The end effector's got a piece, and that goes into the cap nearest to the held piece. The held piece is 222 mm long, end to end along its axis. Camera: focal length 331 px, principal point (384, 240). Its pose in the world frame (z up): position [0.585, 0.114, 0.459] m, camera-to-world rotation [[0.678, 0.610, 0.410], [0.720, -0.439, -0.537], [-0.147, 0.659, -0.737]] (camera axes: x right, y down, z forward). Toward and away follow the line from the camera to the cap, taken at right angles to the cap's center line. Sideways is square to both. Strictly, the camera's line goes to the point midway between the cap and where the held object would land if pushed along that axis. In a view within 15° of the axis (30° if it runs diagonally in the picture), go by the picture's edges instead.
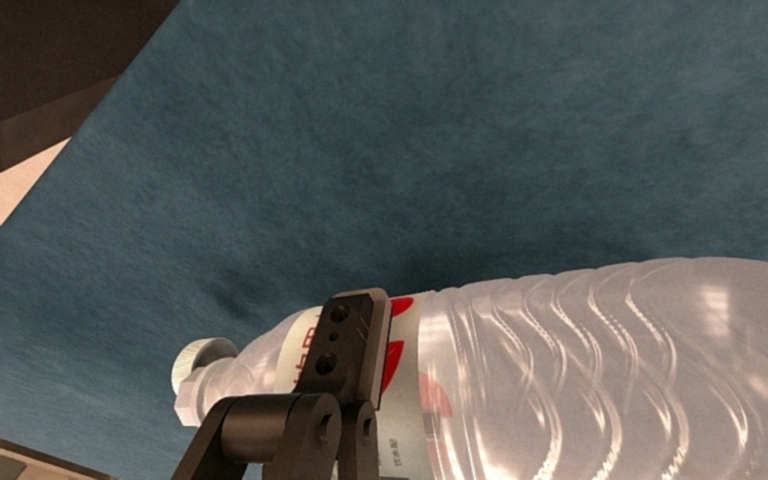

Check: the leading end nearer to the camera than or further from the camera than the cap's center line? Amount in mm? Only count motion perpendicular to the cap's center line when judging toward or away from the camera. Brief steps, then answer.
Leading end at (199, 396), cap at (217, 369)
Gap along the axis ≈ 2.3 mm
Pushed straight in, it lands at (196, 396)
Its miss has a component of 16.7 px nearer to the camera
Scale that way ≈ 1.64 px/mm
Offset = 16.7 / 1.64 = 10.2 mm
Answer: Nearer, 10.2 mm
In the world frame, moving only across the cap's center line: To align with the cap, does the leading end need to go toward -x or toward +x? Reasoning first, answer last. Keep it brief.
Move toward the bottom of the picture ≈ -12.0 mm, along [0.42, -0.18, 0.89]
Move further from the camera ≈ 10.2 mm, along [0.81, -0.37, -0.46]
x: -12.0 × 0.42 + 10.2 × 0.81 = 3.2 mm
Answer: +x
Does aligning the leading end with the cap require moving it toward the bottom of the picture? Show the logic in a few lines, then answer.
Leading end at (199, 396), cap at (217, 369)
Gap along the axis ≈ 2.3 mm
Pushed straight in, it lands at (196, 396)
Its miss has a component of 26.7 px toward the bottom of the picture
Scale that way ≈ 2.22 px/mm
Offset = 26.7 / 2.22 = 12.0 mm
Answer: No
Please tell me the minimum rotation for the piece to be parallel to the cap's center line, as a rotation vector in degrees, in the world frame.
[1, -1, -1]
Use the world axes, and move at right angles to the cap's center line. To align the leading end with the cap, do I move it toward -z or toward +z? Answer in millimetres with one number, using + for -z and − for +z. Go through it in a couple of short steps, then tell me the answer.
Move toward the bottom of the picture ≈ -12.0 mm, along [0.42, -0.18, 0.89]
Move further from the camera ≈ 10.2 mm, along [0.81, -0.37, -0.46]
z: -12.0 × 0.89 + 10.2 × -0.46 = -15.4 mm
Answer: 15.4
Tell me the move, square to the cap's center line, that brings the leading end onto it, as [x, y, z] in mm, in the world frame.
[3.3, -1.5, -15.4]
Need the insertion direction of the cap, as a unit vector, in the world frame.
[-0.41, -0.91, 0.00]
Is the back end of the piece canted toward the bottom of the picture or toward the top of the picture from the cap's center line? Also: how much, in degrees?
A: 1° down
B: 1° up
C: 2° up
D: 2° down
C
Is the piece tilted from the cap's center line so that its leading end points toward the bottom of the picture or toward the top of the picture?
Down
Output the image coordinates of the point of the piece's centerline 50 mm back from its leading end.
(288, 392)
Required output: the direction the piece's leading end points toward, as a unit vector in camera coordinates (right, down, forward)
[-0.93, 0.18, 0.31]
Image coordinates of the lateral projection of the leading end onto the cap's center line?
(220, 369)
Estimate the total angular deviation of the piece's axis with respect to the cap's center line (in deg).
2°
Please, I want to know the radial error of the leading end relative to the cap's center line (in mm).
15.8 mm
